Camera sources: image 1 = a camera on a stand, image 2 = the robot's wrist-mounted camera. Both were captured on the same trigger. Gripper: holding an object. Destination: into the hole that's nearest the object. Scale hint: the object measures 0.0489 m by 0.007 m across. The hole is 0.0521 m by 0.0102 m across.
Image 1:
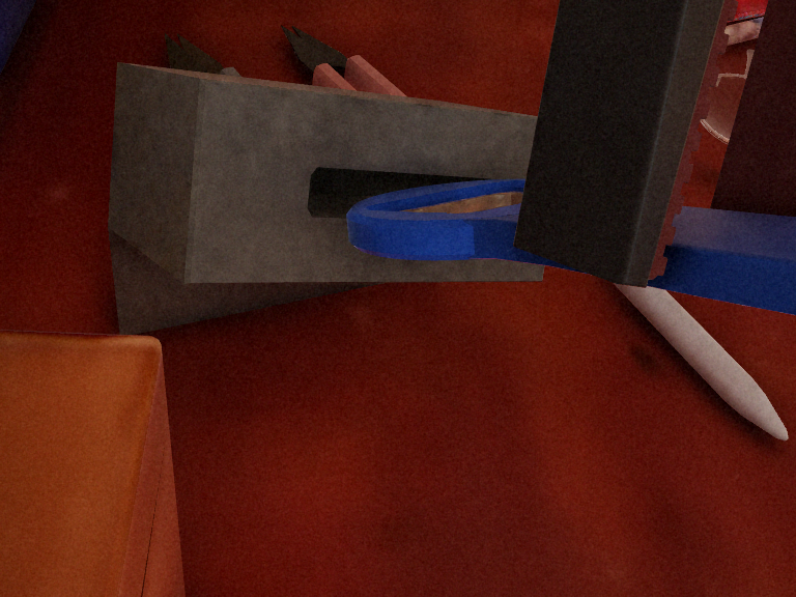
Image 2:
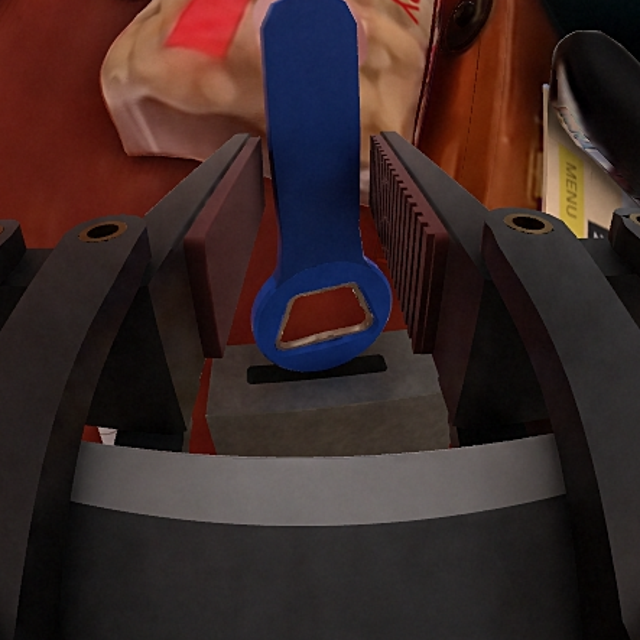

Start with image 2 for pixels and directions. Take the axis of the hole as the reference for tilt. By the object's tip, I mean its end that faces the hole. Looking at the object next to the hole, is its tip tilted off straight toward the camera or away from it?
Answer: Its tip is tilted off away from the camera.
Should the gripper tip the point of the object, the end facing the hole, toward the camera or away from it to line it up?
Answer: Toward the camera
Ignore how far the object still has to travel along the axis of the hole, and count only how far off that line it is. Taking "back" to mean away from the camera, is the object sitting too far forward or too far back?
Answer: too far back
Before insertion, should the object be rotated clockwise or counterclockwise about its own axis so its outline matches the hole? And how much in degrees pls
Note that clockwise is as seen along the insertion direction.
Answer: Clockwise, 11°
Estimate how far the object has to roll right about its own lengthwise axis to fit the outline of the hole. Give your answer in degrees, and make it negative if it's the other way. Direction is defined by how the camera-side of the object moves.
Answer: -11
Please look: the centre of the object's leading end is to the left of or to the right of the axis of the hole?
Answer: Right
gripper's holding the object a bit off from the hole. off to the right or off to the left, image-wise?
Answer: to the right
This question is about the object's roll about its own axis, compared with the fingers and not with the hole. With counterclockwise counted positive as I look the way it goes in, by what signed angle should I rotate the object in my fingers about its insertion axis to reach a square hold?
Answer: -17°
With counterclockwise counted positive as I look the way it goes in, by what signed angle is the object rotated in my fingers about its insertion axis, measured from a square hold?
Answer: 17°
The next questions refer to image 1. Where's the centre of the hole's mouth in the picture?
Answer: (417, 197)
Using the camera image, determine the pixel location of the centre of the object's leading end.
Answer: (403, 205)
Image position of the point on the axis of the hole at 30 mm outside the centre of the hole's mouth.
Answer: (501, 224)
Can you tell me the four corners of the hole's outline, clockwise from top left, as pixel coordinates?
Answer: (311, 166), (514, 180), (507, 224), (306, 216)
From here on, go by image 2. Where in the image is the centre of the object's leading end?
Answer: (326, 364)
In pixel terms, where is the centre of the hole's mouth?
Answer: (316, 369)
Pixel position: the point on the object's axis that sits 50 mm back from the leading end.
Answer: (320, 251)
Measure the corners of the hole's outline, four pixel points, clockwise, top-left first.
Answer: (247, 366), (382, 353), (388, 370), (246, 384)
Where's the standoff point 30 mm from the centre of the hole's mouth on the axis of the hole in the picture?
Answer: (313, 302)
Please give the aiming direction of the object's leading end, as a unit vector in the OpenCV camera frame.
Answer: [0.04, 0.86, 0.50]
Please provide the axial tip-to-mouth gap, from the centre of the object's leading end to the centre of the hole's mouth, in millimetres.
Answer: 0.8 mm
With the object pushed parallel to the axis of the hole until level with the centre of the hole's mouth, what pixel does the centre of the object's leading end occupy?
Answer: (326, 365)
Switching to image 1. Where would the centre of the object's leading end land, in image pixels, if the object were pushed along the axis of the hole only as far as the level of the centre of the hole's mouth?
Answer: (401, 204)
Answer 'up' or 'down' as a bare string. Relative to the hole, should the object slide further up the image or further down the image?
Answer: up
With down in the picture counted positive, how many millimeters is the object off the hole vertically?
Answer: 2.4 mm
